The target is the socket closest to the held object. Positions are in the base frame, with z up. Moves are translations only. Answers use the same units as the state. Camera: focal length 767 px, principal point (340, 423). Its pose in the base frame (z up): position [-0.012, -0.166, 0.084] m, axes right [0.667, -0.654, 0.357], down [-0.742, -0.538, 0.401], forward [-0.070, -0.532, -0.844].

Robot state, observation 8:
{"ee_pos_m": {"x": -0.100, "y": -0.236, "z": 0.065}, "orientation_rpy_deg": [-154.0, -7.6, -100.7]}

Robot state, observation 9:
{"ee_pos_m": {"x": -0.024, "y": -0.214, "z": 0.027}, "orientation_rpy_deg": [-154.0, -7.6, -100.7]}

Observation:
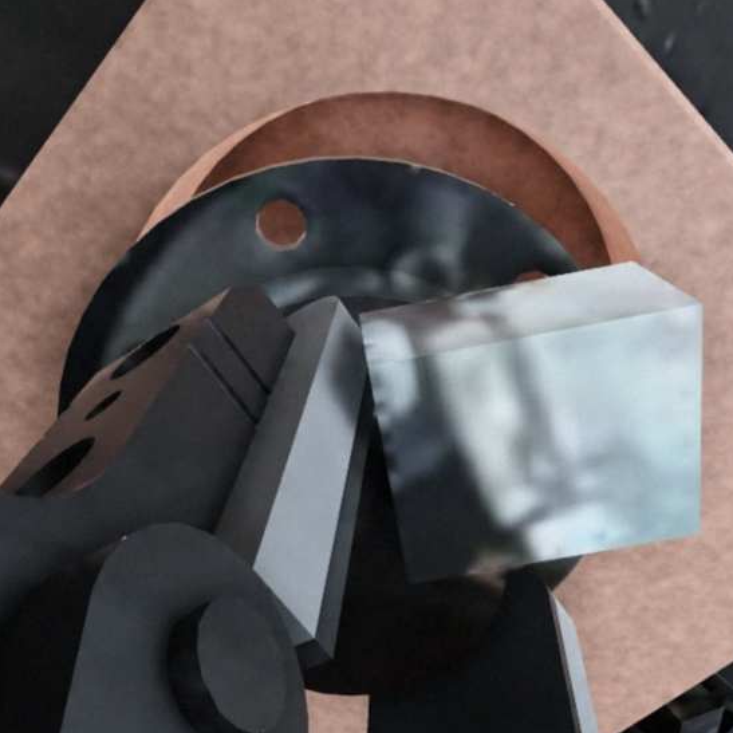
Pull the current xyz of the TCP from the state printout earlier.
{"x": -0.024, "y": -0.214, "z": 0.027}
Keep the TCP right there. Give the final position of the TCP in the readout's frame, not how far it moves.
{"x": -0.024, "y": -0.214, "z": 0.027}
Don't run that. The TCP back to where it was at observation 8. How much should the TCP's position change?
{"x": -0.076, "y": -0.022, "z": 0.038}
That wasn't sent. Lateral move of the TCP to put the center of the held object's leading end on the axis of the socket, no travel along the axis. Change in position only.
{"x": 0.005, "y": 0.001, "z": 0.001}
